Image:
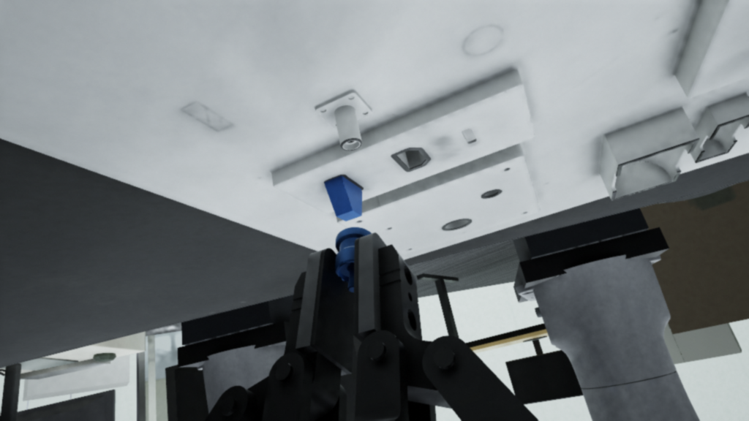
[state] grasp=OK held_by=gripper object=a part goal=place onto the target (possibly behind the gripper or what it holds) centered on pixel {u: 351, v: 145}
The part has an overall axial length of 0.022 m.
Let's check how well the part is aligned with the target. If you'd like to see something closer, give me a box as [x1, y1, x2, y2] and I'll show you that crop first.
[260, 110, 480, 330]
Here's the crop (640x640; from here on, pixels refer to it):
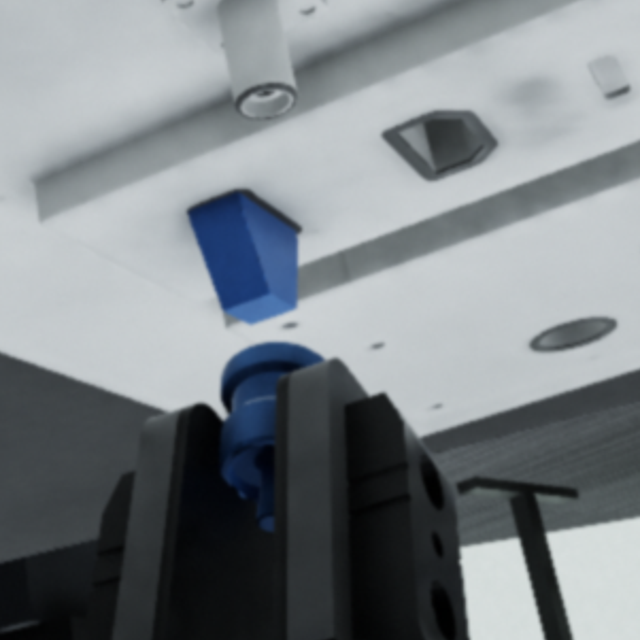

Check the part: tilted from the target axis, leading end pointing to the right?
Yes

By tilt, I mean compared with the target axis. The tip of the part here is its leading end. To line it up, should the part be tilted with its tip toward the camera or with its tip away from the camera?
Tilt it 24.2° with its tip toward the camera.

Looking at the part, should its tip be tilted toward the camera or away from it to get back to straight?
toward

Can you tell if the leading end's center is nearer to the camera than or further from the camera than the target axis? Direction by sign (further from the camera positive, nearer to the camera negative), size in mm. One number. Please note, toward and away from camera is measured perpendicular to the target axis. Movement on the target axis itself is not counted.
7.7
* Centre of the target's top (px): (267, 104)
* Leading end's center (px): (278, 377)
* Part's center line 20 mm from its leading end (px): (271, 508)
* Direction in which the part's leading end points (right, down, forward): [0.01, -0.70, 0.71]
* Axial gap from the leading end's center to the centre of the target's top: 34.6 mm
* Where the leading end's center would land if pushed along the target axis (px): (232, 140)
